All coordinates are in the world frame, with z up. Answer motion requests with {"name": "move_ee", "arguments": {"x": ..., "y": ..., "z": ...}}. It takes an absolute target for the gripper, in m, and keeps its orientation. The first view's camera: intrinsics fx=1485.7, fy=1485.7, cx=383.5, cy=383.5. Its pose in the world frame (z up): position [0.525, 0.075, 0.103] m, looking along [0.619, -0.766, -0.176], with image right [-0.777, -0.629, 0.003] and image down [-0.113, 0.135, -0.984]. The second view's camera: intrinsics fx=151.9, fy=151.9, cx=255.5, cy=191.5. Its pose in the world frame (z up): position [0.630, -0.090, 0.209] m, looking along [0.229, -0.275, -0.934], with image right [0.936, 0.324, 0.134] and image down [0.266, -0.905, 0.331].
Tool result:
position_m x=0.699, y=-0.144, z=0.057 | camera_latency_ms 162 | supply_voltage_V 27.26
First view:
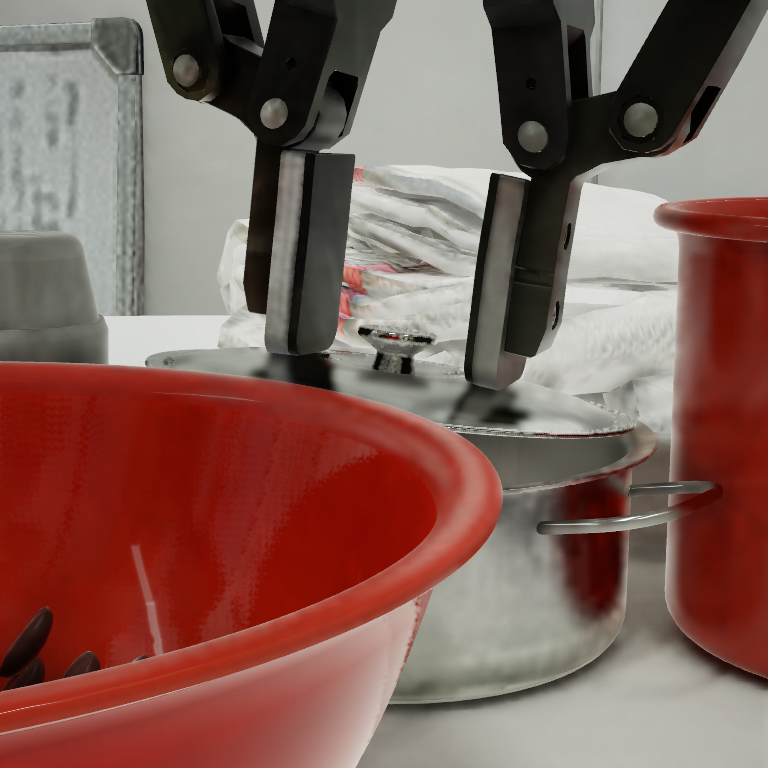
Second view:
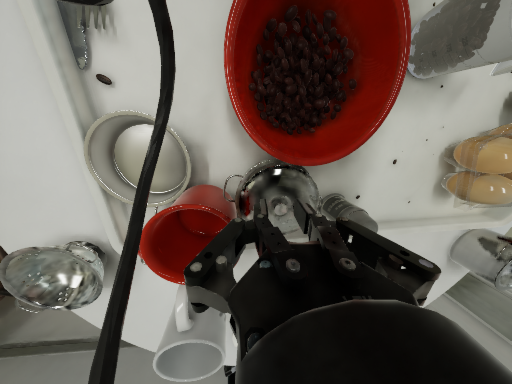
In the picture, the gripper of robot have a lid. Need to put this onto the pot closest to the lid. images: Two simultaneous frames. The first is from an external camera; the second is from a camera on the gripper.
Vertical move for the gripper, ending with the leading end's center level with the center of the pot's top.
{"name": "move_ee", "arguments": {"x": 0.699, "y": -0.144, "z": 0.050}}
